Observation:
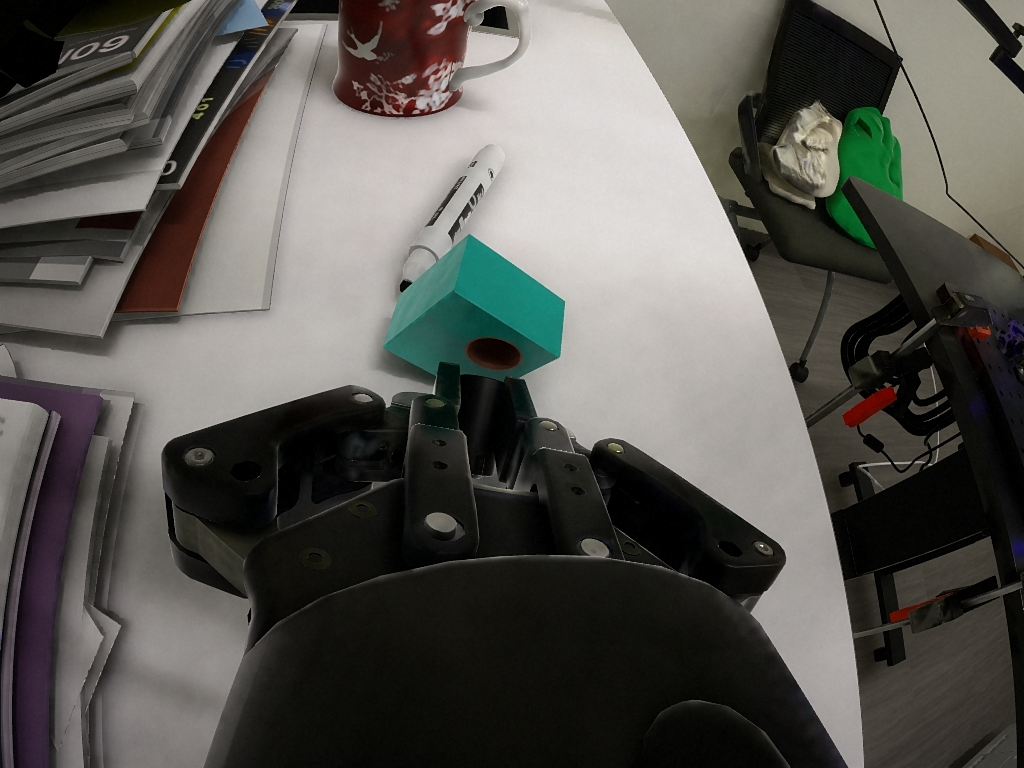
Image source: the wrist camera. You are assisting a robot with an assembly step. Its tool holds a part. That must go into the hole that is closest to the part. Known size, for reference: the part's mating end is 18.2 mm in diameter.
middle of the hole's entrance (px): [493, 354]
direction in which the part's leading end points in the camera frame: [0.18, -0.97, 0.14]
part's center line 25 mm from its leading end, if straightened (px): [471, 445]
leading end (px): [483, 379]
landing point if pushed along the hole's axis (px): [486, 360]
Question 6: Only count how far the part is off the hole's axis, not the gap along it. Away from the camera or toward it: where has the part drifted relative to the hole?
Away from it
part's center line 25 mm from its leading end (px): [469, 451]
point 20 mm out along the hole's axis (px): [484, 405]
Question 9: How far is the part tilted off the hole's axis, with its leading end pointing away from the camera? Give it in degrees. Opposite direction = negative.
-23
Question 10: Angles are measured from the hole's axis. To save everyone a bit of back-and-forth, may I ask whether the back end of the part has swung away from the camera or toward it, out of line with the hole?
Away
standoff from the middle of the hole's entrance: 7.8 mm
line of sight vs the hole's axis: 56°
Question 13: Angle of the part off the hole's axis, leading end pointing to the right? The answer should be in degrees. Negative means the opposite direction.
0
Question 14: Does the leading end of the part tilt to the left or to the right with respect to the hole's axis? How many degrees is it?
0°
